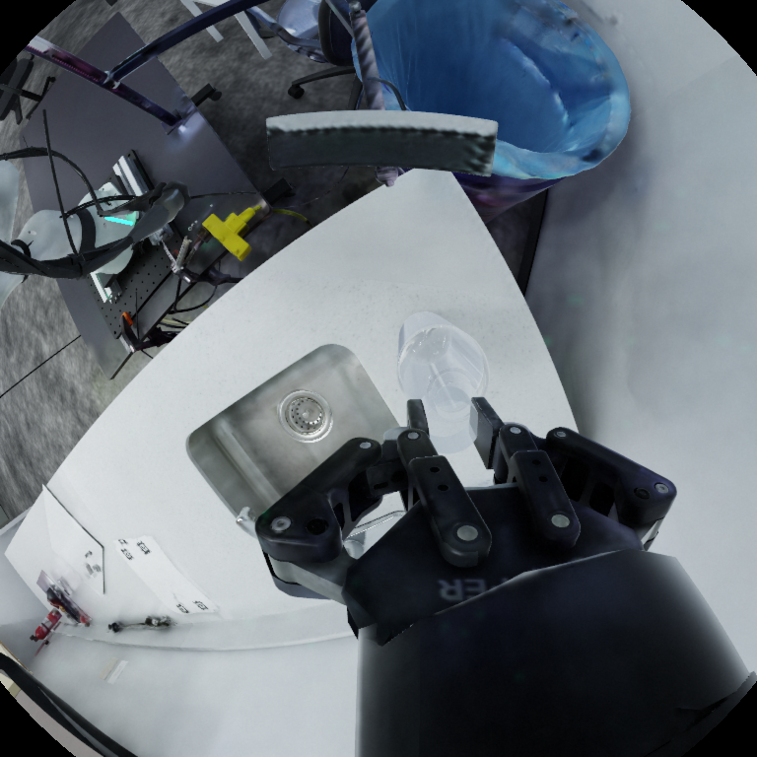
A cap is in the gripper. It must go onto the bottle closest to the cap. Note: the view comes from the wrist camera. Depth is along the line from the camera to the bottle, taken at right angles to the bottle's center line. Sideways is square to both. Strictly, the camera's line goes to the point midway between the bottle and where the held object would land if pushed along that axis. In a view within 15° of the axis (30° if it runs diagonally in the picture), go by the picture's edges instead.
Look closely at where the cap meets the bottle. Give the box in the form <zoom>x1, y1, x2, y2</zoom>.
<zoom>380, 300, 510, 430</zoom>
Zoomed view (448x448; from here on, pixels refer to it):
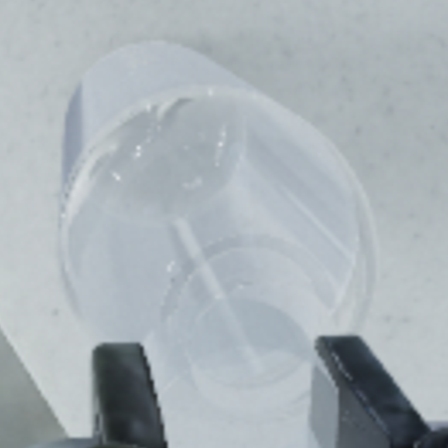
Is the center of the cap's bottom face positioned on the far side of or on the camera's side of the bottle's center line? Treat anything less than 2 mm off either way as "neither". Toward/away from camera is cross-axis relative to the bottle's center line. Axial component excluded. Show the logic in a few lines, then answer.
Leading end at [224, 387], bottle at [251, 323]
Gap along the axis ≈ 37.1 mm
Pushed straight on, it lands at [199, 316]
Its miss has a component of 27.1 px towards the camera
Scale that way ≈ 5.2 px/mm
Offset = 27.1 / 5.2 = 5.2 mm
Final answer: Camera's side
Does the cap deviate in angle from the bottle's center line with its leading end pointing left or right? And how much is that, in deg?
0°
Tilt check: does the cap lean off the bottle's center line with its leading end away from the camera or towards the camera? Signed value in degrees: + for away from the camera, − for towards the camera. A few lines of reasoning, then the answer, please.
Leading end at [224, 387]
10 mm back along its center line: [235, 418]
If it were straight, that would be at [232, 412]
The difference has a component of 7.1 px away from the camera
At about 6.39 px/mm, that's 7.1 / 6.39 = 1.1 mm
Its rear end leans asin(1.1 / 10) = 6° that way, so its leading end points towards the camera
Final answer: -6
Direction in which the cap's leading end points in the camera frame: [0.02, -0.35, 0.94]
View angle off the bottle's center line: 19°
